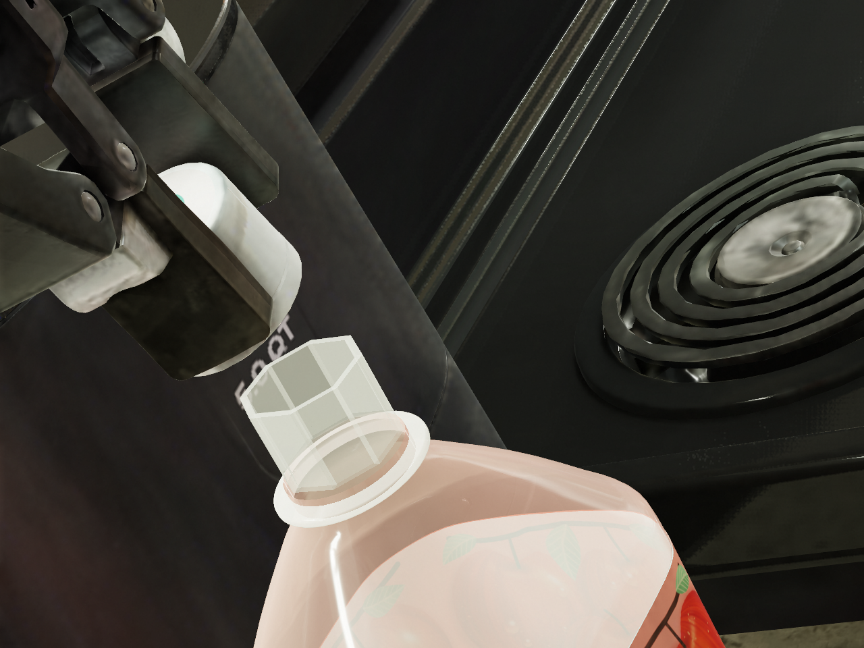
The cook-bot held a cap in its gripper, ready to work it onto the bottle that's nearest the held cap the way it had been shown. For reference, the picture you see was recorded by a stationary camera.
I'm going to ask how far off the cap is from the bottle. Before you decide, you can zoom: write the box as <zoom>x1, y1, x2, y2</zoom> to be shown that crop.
<zoom>90, 130, 480, 520</zoom>
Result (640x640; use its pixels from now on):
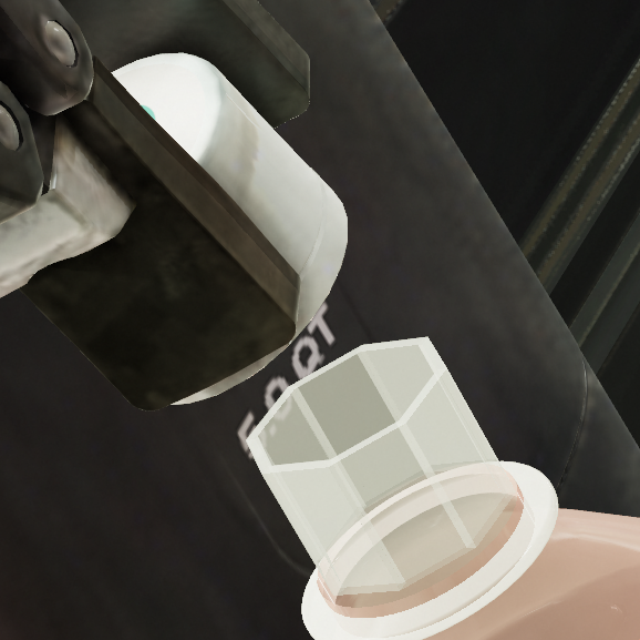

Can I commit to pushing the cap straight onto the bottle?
No. Tilt the cap's tail end 11.3° right and 10.2° farther from the camera, pivoting on its lower end. Shift the cap 4.5 mm right and 4.2 mm farther from the camera. Then guide it straight on.
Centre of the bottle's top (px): (346, 403)
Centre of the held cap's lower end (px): (234, 291)
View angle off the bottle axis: 64.9°
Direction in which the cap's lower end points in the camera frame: [0.54, 0.61, 0.58]
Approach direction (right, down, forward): [0.43, 0.79, 0.43]
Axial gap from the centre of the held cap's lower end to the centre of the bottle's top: 20.2 mm
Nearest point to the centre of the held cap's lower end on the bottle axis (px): (262, 258)
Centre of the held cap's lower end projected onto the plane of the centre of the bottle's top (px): (319, 438)
